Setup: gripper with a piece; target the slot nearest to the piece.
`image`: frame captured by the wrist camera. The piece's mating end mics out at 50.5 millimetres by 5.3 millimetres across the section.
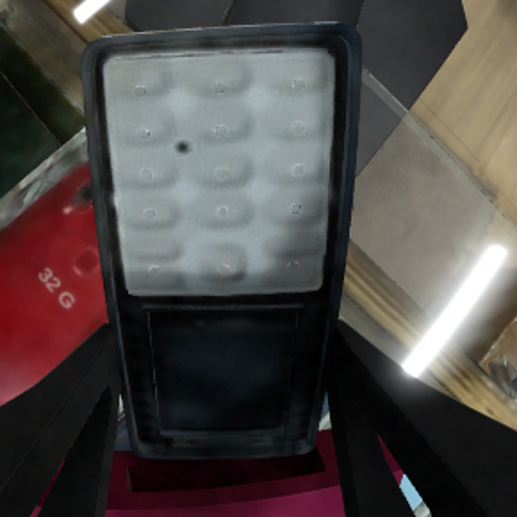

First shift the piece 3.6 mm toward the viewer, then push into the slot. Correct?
No. Tilt the piece's back end 7 degrees away from the viewer, pivoting on its leading end. Roll it 6 degrees anticlockwise, as seen from its back end. Then make that move, and guide it straight in.
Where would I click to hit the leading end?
[222, 453]
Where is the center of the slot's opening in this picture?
[225, 473]
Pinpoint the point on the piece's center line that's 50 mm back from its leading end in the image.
[221, 322]
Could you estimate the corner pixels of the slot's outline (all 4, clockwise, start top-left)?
[127, 466], [317, 446], [326, 471], [125, 492]
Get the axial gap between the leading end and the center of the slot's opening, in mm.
5.0 mm
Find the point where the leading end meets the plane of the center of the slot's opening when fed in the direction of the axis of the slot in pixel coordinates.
[222, 464]
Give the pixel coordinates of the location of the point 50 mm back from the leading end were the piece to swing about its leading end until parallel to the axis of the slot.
[216, 308]
